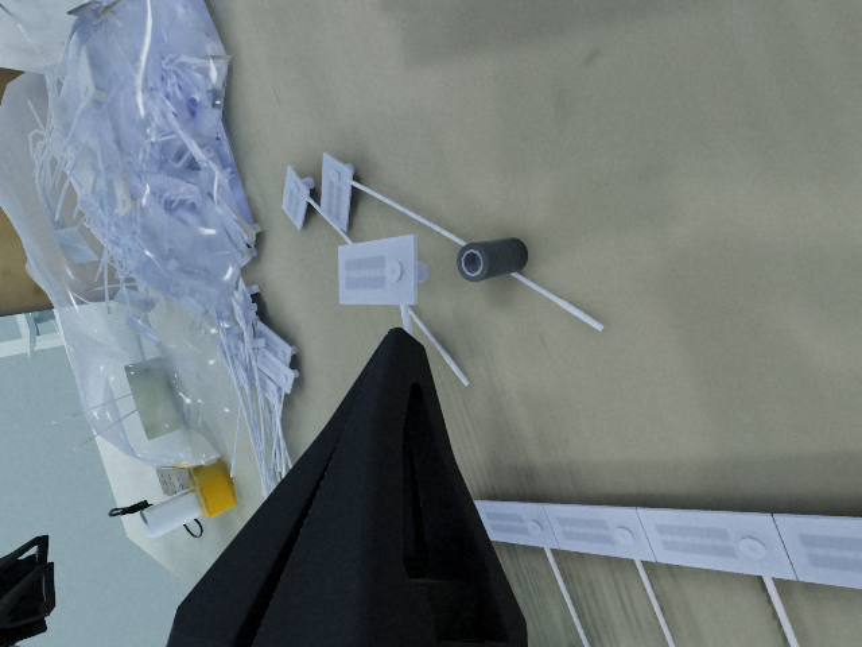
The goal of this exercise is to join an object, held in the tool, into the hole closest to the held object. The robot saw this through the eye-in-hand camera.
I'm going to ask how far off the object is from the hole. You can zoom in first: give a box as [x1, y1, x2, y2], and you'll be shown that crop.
[370, 210, 510, 350]
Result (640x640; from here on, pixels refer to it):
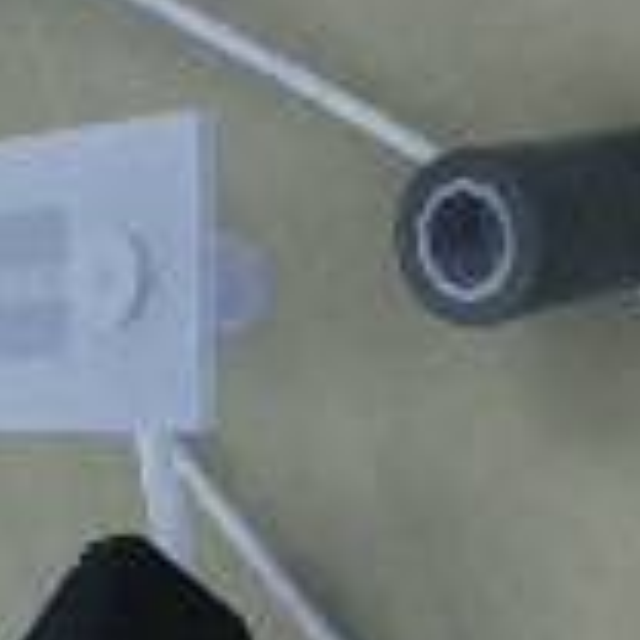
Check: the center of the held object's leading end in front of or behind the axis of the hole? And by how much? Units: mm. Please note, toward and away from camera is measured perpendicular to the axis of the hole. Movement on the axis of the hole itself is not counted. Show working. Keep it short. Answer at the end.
Leading end at [235, 283], hole at [465, 240]
Gap along the axis ≈ 27.1 mm
Pushed straight in, it lands at [466, 239]
Its miss has a component of 1.8 px toward the viewer
Scale that way ≈ 10.12 px/mm
Offset = 1.8 / 10.12 = 0.2 mm
Final answer: 0.2 mm in front
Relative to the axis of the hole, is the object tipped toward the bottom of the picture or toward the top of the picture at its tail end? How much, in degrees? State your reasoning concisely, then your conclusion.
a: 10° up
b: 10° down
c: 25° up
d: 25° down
Leading end at [235, 283]
10 mm back along its center line: [126, 277]
If it were straight, that would be at [131, 303]
The difference has a component of 26.3 px toward the top of the picture
At about 15.37 px/mm, that's 26.3 / 15.37 = 1.7 mm
Its tail end leans asin(1.7 / 10) = 10° that way, so its leading end points toward the bottom of the picture
Final answer: a
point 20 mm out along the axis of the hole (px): [300, 271]
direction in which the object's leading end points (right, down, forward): [0.70, -0.05, 0.71]
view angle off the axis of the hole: 37°
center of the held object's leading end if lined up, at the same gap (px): [233, 284]
